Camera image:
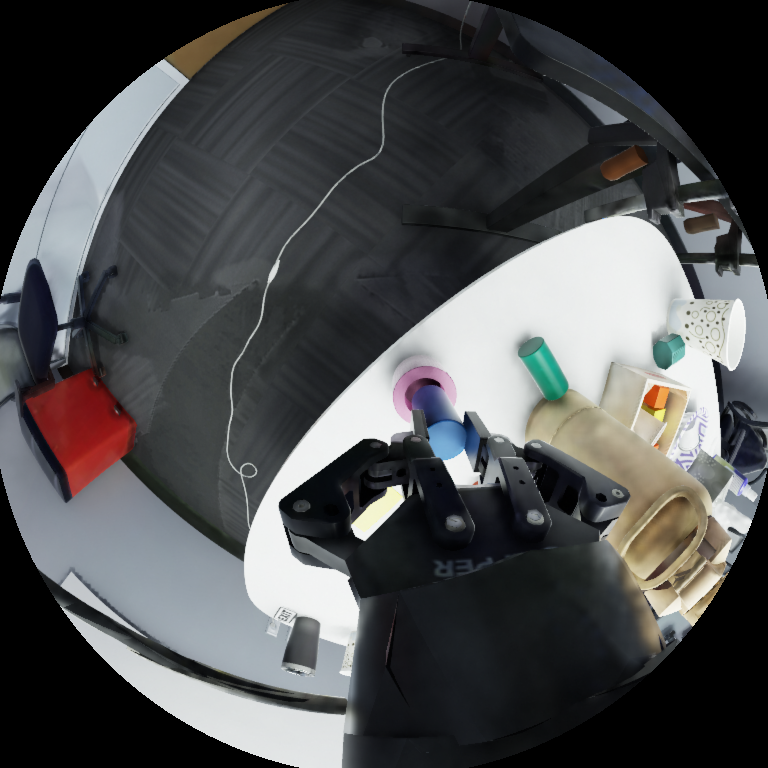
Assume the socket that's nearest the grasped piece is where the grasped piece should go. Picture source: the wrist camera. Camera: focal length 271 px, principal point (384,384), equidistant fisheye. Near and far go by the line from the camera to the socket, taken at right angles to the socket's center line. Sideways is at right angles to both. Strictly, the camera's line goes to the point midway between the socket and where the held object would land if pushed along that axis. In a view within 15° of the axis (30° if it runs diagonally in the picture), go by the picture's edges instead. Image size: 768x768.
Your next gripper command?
Move the grasped piece 2.3 mm to the left and 3.3 mm nearer to the camera. Then slide it straight in.
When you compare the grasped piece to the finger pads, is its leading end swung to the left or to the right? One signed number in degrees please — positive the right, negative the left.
-2.5
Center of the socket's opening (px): (425,397)
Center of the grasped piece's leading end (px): (429,401)
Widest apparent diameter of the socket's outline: 41 px
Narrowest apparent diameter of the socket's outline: 38 px
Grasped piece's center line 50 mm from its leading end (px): (441,432)
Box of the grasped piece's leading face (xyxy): [411, 384, 447, 417]
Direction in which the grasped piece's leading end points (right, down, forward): [0.01, -0.33, 0.94]
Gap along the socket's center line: 3.1 mm
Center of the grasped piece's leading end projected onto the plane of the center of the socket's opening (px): (429,400)
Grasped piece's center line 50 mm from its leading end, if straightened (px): (440,430)
